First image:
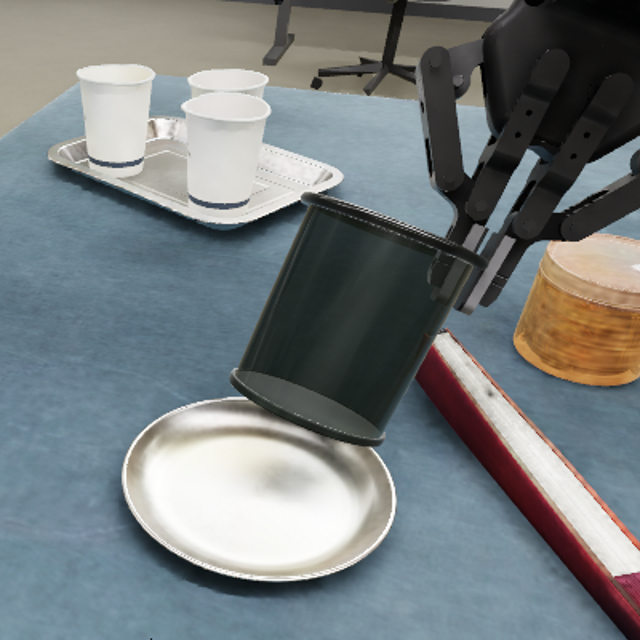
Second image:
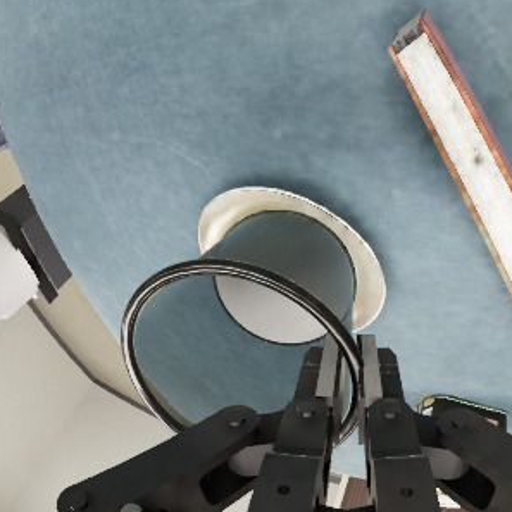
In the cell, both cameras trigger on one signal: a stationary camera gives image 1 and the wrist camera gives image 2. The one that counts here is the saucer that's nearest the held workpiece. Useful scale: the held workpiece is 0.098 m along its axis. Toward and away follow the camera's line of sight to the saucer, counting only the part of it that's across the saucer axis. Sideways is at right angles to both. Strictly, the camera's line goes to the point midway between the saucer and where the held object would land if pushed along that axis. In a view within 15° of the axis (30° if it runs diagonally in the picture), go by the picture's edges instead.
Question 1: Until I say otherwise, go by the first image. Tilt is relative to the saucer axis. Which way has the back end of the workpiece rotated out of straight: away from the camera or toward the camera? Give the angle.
Away from the camera, 23°
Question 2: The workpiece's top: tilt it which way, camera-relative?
Toward the camera.
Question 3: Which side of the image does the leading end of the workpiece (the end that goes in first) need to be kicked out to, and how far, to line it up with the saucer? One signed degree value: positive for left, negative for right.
-14°
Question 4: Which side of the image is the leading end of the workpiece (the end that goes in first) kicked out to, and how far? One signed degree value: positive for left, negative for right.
14°
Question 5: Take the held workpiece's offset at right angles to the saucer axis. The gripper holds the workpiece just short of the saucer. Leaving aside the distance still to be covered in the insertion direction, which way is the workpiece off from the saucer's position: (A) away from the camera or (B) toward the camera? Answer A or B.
A
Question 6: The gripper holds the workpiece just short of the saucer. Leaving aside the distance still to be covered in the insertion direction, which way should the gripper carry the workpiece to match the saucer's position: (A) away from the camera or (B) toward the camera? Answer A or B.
B
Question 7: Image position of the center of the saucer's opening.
(256, 476)
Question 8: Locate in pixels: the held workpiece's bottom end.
(304, 409)
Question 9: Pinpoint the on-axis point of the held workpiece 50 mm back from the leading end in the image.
(347, 318)
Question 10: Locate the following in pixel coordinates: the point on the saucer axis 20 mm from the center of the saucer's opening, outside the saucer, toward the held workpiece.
(261, 446)
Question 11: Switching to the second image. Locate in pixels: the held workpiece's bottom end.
(282, 280)
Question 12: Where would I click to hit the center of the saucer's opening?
(283, 274)
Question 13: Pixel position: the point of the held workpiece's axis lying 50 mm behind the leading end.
(260, 321)
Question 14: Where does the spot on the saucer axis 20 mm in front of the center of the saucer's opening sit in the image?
(272, 295)
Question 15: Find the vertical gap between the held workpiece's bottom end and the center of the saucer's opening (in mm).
28.6 mm
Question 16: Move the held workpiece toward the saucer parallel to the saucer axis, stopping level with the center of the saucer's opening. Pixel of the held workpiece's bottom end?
(300, 248)
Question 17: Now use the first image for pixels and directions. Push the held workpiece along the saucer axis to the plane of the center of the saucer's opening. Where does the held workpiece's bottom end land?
(295, 452)
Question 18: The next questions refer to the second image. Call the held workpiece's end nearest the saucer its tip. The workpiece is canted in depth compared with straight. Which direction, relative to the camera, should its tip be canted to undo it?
Toward the camera
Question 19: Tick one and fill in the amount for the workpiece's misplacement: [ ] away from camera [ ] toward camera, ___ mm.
Toward camera, 31.1 mm
